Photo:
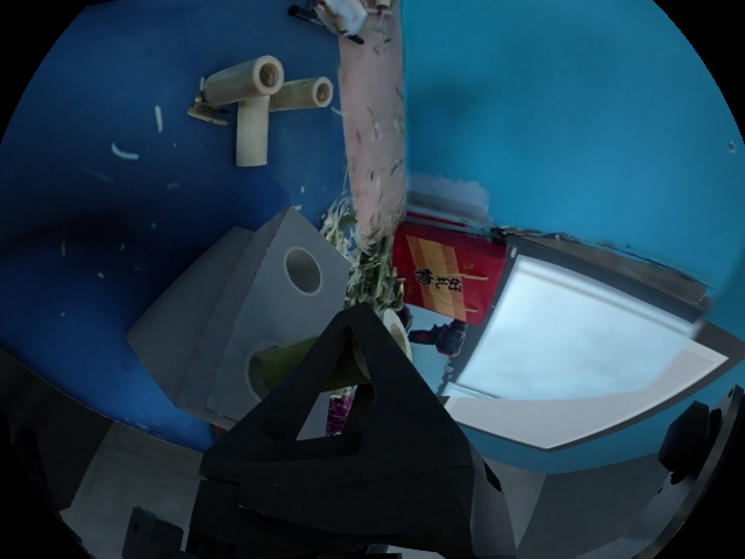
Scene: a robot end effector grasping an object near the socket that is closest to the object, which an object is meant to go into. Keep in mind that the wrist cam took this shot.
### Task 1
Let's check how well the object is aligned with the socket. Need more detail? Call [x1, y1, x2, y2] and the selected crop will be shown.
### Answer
[200, 210, 460, 470]
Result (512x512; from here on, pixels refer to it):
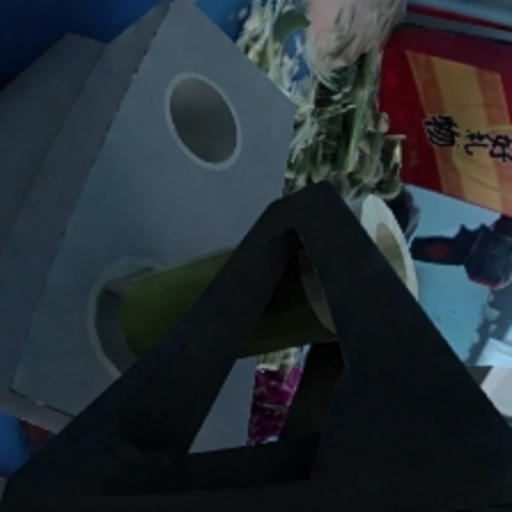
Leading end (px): (157, 322)
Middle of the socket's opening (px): (146, 323)
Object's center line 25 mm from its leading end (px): (234, 303)
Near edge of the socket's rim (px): (95, 333)
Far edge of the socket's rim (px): (190, 314)
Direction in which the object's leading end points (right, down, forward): [-0.87, 0.36, 0.32]
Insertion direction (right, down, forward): [-0.81, 0.36, 0.46]
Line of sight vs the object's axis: 46.3°
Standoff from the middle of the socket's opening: 4.9 mm
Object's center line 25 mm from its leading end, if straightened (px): (225, 308)
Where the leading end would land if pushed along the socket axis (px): (146, 325)
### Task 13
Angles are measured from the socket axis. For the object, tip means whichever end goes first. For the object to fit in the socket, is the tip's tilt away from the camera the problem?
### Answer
No
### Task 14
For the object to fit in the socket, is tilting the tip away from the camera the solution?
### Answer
Yes
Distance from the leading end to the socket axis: 0.3 mm
